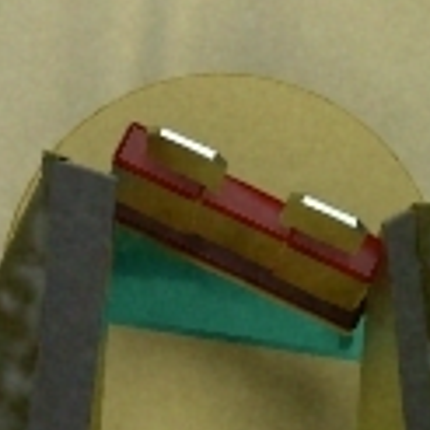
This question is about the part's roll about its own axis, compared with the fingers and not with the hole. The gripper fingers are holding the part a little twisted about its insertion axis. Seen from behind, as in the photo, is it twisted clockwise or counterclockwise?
Clockwise
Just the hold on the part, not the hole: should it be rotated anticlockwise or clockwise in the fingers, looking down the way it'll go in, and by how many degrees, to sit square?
Anticlockwise, 21°
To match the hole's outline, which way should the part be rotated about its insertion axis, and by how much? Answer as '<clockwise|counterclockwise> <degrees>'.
counterclockwise 17
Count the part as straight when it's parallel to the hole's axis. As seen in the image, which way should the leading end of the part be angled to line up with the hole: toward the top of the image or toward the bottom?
top
